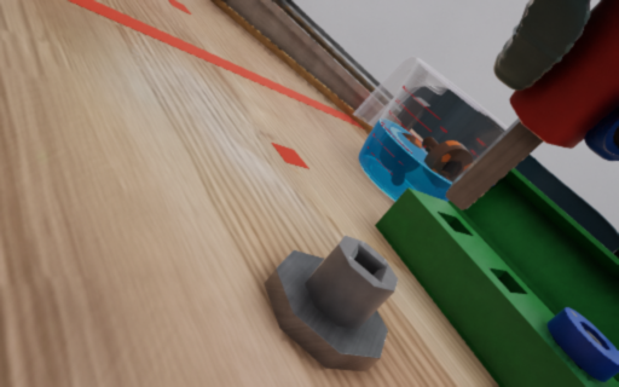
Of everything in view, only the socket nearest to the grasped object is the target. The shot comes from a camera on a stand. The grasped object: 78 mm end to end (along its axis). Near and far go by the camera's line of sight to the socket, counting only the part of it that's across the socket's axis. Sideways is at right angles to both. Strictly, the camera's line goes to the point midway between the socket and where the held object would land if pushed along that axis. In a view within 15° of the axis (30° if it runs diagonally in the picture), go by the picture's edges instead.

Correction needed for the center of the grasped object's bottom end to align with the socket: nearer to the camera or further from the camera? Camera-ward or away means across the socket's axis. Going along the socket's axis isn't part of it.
Further

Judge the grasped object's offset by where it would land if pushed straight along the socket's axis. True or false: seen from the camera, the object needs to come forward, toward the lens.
False

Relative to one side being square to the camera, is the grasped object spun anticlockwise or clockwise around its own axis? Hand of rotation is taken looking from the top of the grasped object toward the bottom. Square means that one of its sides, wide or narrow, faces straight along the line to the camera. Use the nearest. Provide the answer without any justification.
Anticlockwise

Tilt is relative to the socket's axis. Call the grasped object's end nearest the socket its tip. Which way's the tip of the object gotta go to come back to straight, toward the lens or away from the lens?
Toward

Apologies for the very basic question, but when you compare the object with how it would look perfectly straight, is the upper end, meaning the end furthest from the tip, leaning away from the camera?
No

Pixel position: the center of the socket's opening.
[369, 262]

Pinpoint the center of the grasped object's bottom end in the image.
[455, 198]

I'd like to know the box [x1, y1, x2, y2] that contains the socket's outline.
[351, 244, 385, 280]

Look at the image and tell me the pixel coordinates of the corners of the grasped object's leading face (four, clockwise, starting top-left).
[450, 185], [468, 200], [461, 212], [442, 196]

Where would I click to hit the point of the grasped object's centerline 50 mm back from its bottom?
[593, 71]

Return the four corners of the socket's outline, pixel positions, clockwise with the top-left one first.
[359, 244], [385, 267], [380, 280], [351, 256]

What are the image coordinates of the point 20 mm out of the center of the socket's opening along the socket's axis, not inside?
[407, 220]

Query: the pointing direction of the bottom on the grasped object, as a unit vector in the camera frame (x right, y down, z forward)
[-0.40, 0.59, 0.70]

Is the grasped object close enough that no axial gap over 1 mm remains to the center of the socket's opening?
No

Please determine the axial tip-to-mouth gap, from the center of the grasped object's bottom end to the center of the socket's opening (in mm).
36.5 mm

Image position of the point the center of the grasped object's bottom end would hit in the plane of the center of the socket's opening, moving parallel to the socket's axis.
[379, 279]

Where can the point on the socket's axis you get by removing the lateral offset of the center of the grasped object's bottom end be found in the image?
[441, 182]

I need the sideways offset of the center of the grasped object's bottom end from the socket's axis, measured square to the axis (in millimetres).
8.1 mm
